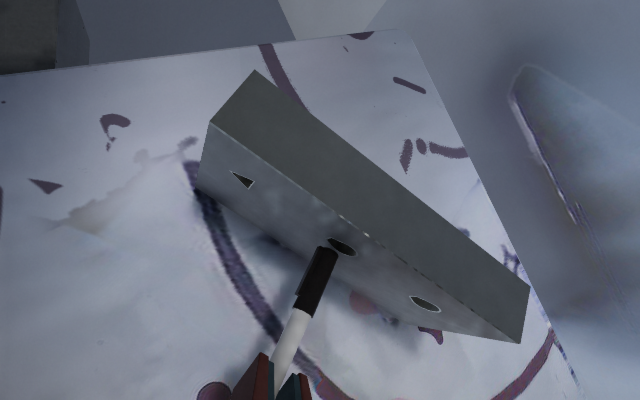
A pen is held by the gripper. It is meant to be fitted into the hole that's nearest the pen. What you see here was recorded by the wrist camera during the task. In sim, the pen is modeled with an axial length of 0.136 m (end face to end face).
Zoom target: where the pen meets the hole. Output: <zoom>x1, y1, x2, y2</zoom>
<zoom>260, 220, 400, 360</zoom>
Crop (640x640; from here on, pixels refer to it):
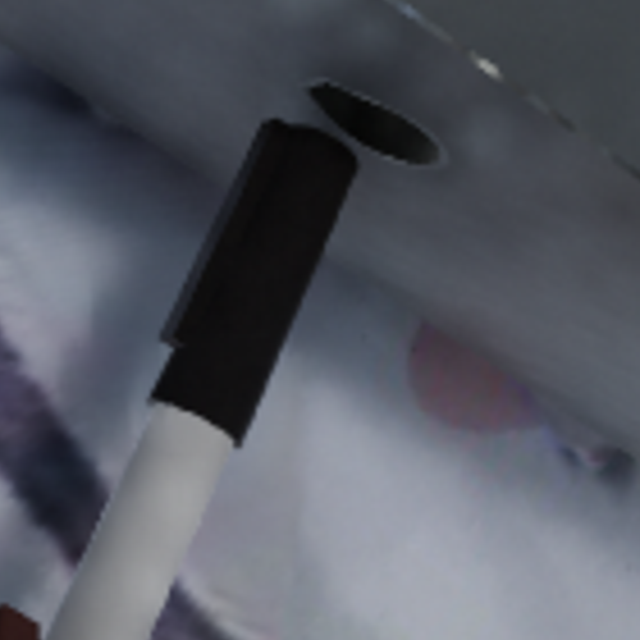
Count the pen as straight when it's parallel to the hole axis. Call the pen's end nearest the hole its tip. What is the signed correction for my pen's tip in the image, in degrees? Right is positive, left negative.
2°
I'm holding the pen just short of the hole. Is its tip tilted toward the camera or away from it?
Away from the camera.
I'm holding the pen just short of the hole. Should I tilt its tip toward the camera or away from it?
Toward the camera.
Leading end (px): (314, 139)
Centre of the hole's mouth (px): (373, 125)
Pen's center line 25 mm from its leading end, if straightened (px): (213, 338)
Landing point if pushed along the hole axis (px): (329, 109)
